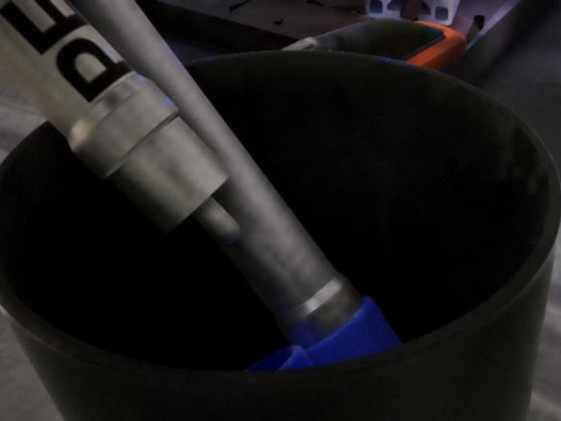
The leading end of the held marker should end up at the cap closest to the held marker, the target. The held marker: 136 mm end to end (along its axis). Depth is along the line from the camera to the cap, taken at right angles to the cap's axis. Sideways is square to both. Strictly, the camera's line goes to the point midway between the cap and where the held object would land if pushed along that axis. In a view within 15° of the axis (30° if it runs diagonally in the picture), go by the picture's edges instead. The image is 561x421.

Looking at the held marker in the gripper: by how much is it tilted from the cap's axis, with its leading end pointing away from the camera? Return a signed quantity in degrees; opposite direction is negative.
1
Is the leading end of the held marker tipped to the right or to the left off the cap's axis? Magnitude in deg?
10 deg right
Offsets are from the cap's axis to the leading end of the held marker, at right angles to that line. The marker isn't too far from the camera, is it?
No, it isn't.
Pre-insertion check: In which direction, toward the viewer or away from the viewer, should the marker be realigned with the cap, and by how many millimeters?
Away from the viewer, 5.3 mm
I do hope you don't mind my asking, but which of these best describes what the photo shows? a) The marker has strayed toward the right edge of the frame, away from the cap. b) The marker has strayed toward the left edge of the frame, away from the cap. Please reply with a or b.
a
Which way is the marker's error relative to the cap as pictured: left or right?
Right
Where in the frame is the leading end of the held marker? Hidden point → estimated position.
(235, 240)
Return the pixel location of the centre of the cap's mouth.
(254, 375)
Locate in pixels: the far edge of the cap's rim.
(251, 367)
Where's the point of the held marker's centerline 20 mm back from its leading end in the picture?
(134, 138)
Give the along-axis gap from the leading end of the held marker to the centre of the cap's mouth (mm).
20.3
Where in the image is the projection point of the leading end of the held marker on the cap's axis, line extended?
(179, 274)
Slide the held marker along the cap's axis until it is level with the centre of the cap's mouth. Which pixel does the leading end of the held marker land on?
(309, 345)
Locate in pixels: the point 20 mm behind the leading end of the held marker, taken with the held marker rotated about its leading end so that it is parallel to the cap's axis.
(154, 124)
